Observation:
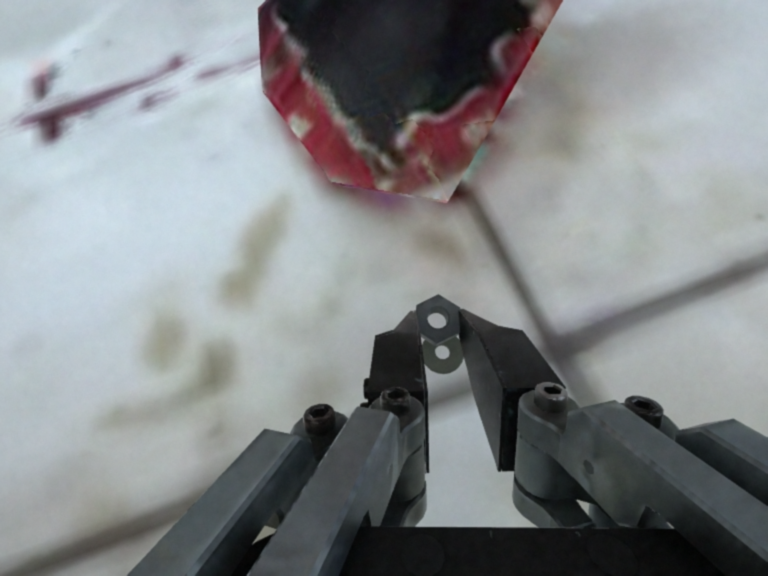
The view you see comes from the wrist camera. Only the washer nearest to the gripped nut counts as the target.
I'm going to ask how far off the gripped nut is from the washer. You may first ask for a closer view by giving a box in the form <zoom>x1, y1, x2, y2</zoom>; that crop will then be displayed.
<zoom>360, 240, 510, 390</zoom>
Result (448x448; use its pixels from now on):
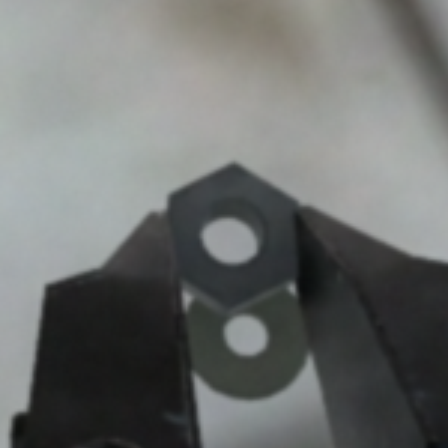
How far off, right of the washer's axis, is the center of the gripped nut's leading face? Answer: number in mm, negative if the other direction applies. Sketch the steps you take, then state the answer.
Bottom at [227, 247], washer at [246, 333]
Gap along the axis ≈ 8.1 mm
Pushed straight on, it lands at [222, 264]
Its miss has a component of 20.5 px left
Scale that way ≈ 8.01 px/mm
Offset = 20.5 / 8.01 = 2.6 mm
=> -2.6
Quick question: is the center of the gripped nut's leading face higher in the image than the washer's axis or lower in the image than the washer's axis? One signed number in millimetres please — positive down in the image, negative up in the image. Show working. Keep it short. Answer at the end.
Bottom at [227, 247], washer at [246, 333]
Gap along the axis ≈ 8.1 mm
Pushed straight on, it lands at [222, 264]
Its miss has a component of 68.8 px up in the image
Scale that way ≈ 7.84 px/mm
Offset = 68.8 / 7.84 = 8.8 mm
=> -8.8
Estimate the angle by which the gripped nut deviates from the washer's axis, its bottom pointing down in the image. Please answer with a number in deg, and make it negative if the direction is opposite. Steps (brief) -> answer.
Bottom at [227, 247]
10 mm back along its center line: [234, 228]
If it were straight, that would be at [234, 222]
The difference has a component of 5.5 px down in the image
At about 8.6 px/mm, that's 5.5 / 8.6 = 0.6 mm
Its rear end leans asin(0.6 / 10) = 3° that way, so its bottom points up in the image
=> -3
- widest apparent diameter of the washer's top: 131 px
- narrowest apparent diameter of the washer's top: 125 px
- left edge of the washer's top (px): [182, 334]
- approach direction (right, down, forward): [0.06, 0.36, 0.93]
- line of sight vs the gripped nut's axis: 13°
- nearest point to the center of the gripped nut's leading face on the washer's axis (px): [253, 319]
